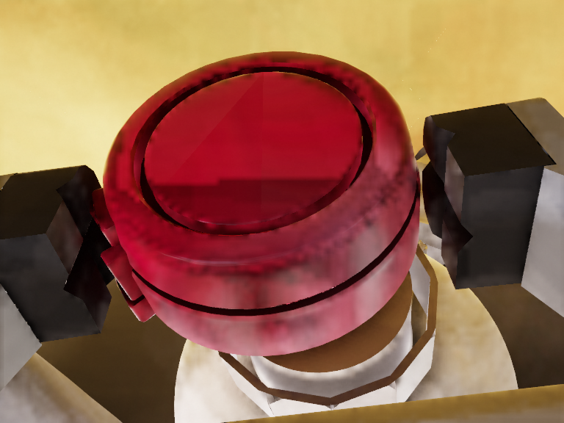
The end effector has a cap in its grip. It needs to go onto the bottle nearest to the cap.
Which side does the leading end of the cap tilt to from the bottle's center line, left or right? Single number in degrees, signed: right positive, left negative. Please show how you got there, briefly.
Leading end at (266, 227)
10 mm back along its center line: (254, 183)
If it were straight, that would be at (252, 183)
The difference has a component of 1.3 px right
At about 7.11 px/mm, that's 1.3 / 7.11 = 0.2 mm
Its rear end leans asin(0.2 / 10) = 1° that way, so its leading end points left
Final answer: -1
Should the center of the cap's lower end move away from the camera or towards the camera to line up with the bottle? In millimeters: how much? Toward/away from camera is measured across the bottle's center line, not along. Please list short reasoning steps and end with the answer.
Leading end at (266, 227), bottle at (319, 285)
Gap along the axis ≈ 14.7 mm
Pushed straight on, it lands at (281, 278)
Its miss has a component of 16.3 px away from the camera
Scale that way ≈ 4.86 px/mm
Offset = 16.3 / 4.86 = 3.4 mm
Final answer: 3.4 mm towards
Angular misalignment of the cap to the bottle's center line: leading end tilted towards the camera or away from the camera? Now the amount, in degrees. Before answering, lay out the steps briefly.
Leading end at (266, 227)
10 mm back along its center line: (254, 183)
If it were straight, that would be at (252, 183)
The difference has a component of 0.3 px towards the camera
At about 5.06 px/mm, that's 0.3 / 5.06 = 0.1 mm
Its rear end leans asin(0.1 / 10) = 1° that way, so its leading end points away from the camera
Final answer: 1° away
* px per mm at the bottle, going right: 5.8
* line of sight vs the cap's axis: 40°
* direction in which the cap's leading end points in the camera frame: [0.15, 0.64, 0.76]
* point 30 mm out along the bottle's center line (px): (293, 162)
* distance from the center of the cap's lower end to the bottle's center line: 6.9 mm
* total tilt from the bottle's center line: 1°
